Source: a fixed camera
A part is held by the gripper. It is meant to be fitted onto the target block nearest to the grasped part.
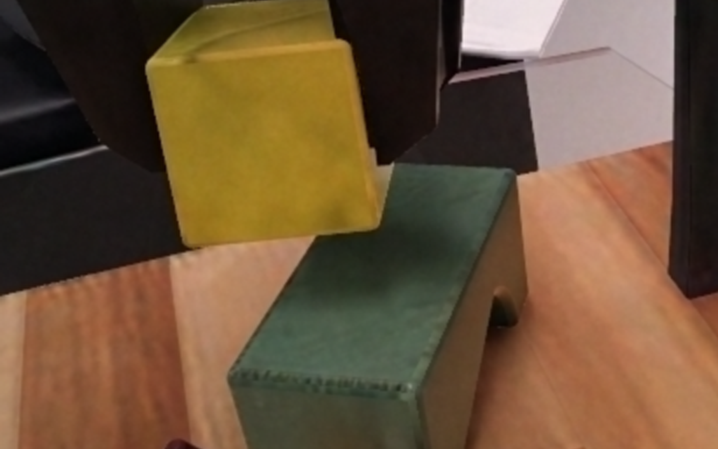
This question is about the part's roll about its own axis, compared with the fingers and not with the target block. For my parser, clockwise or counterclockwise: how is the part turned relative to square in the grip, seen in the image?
counterclockwise
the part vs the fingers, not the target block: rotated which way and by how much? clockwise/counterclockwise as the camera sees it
counterclockwise, 8°
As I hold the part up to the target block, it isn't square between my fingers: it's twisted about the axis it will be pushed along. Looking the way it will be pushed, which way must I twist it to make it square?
Clockwise
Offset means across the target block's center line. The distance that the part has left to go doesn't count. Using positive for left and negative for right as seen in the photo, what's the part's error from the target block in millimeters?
+11.7 mm
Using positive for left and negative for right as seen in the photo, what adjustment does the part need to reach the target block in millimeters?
-11.7 mm
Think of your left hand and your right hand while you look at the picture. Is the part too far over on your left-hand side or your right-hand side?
It's too far over on the left-hand side.
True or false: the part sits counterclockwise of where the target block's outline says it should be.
True.
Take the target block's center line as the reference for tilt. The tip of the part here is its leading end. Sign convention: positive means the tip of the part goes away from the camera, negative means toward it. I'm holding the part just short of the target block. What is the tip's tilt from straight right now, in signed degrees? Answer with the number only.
-8
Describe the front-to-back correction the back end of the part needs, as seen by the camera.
Leaning toward the camera
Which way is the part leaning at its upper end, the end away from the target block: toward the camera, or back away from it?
Back away from it
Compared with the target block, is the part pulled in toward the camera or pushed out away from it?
Pushed out
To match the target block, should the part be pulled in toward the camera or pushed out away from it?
Pulled in
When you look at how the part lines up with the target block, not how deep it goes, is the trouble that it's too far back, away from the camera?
Yes
